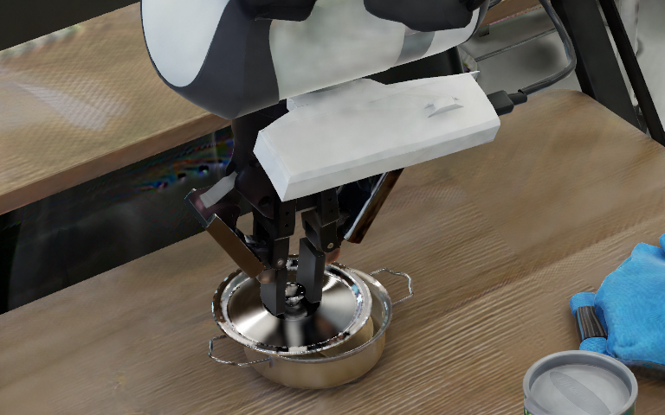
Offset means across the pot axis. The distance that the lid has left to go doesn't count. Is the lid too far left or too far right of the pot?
left

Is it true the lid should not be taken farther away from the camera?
No
